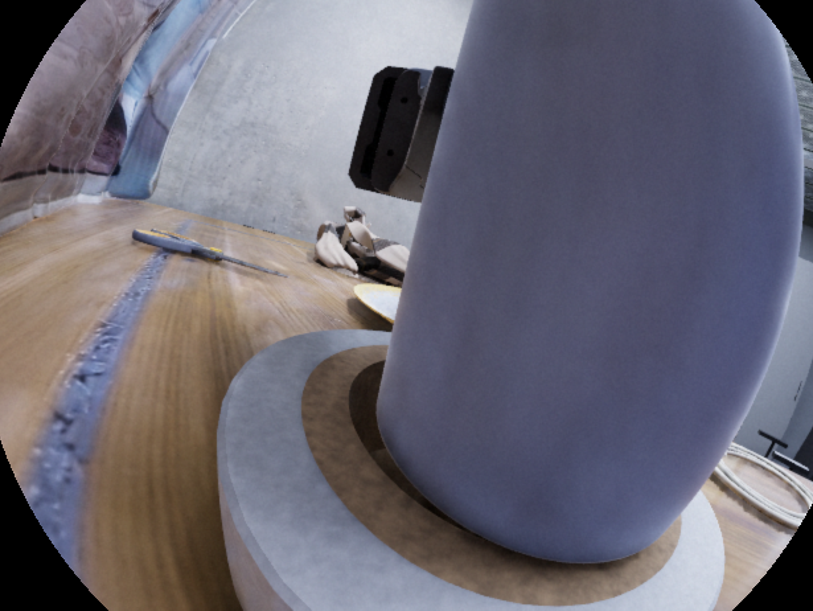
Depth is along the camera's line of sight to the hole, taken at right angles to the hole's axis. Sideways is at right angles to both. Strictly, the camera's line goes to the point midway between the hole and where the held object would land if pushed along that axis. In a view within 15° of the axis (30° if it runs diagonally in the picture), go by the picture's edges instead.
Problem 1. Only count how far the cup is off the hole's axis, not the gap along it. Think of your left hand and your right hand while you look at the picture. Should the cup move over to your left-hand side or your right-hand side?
It should move over to the left-hand side.
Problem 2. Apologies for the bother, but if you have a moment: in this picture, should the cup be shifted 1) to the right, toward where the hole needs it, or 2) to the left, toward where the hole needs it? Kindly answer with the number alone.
2
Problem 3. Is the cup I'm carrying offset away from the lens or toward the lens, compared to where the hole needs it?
It's offset toward the lens.
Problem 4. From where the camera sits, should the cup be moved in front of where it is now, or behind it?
behind
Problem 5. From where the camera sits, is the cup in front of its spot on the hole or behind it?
in front
